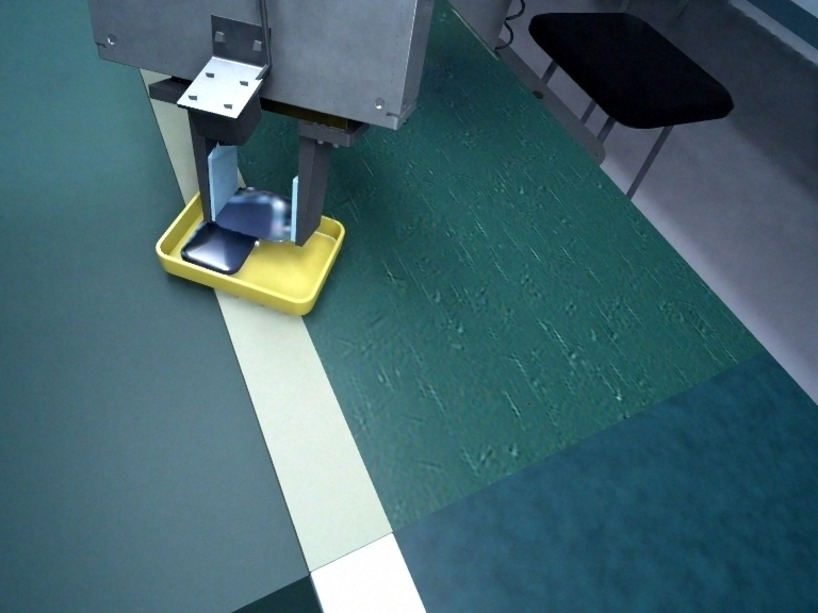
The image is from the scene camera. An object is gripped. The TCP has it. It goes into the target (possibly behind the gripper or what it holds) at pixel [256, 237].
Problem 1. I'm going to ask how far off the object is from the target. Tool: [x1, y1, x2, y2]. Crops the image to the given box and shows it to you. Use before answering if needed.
[50, 90, 440, 480]
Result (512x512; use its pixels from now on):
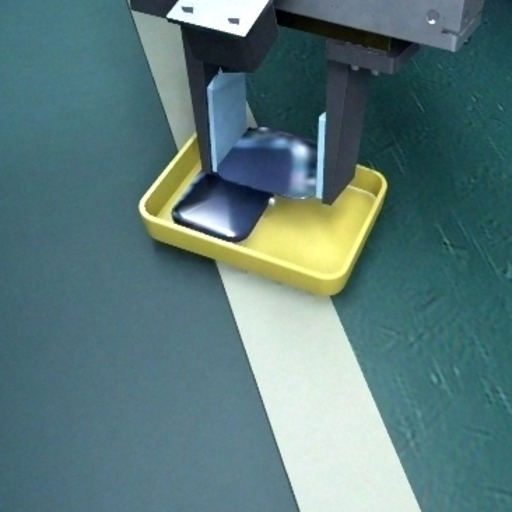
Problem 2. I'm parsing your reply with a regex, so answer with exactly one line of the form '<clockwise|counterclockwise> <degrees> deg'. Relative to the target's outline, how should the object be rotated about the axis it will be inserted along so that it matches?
counterclockwise 2 deg
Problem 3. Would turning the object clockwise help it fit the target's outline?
No.
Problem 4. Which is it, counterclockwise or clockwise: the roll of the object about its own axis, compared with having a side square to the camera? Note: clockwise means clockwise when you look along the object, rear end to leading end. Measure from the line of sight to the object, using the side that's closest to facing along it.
clockwise
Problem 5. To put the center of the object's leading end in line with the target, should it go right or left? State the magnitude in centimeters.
left, 0.42 cm
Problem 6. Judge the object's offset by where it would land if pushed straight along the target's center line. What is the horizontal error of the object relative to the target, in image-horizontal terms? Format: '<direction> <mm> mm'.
right 4.2 mm
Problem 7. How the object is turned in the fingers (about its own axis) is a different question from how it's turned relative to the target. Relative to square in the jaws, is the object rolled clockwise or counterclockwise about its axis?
clockwise
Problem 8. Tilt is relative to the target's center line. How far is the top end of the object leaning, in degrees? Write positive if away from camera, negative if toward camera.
+4°
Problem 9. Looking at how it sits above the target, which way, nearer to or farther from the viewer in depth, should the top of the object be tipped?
Toward the viewer
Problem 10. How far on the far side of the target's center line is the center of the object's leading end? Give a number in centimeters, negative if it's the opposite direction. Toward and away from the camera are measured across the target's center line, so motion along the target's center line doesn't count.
0.81
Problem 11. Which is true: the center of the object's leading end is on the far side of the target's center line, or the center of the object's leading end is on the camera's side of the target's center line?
far side
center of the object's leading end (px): (279, 164)
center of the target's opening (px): (270, 193)
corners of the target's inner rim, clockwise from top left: (212, 117), (386, 177), (337, 279), (136, 211)
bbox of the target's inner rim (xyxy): [136, 117, 386, 279]
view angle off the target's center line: 42°
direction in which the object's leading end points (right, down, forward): [-0.09, 0.62, 0.78]
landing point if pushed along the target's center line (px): (279, 180)
